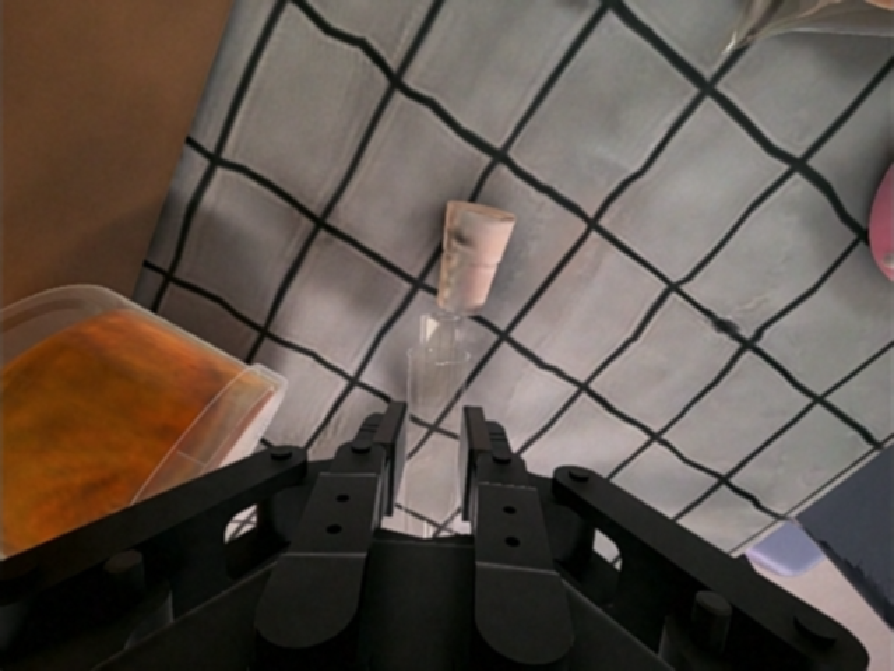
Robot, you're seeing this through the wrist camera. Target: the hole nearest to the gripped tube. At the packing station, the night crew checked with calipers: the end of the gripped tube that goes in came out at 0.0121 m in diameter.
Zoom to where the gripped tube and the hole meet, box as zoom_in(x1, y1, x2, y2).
zoom_in(350, 230, 550, 430)
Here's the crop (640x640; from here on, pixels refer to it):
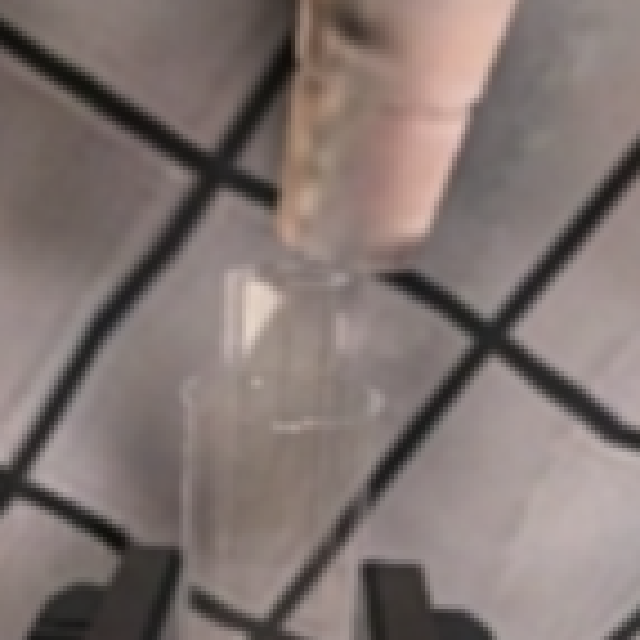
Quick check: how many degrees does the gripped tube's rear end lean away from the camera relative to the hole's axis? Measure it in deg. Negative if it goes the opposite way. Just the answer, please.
-11
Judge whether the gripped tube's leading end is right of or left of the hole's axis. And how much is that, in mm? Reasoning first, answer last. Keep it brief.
Leading end at x=289, y=275, hole at x=346, y=244
Gap along the axis ≈ 3.7 mm
Pushed straight in, it lands at x=297, y=242
Its miss has a component of 48.4 px left
Scale that way ≈ 9.82 px/mm
Offset = 48.4 / 9.82 = 4.9 mm
Final answer: left, 4.9 mm
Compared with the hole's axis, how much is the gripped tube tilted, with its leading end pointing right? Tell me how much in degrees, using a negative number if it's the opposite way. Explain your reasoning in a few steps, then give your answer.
Leading end at x=289, y=275
30 mm back along its center line: x=273, y=553
If it were straight, that would be at x=233, y=523
The difference has a component of 45.0 px right
At about 9.23 px/mm, that's 45.0 / 9.23 = 4.9 mm
Its rear end leans asin(4.9 / 30) = 9° that way, so its leading end points left
Final answer: -9
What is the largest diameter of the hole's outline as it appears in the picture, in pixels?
129 px
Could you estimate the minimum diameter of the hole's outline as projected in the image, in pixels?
42 px
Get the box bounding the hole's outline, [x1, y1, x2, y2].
[282, 219, 408, 270]
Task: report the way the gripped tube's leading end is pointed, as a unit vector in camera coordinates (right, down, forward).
[0.06, -0.98, -0.21]
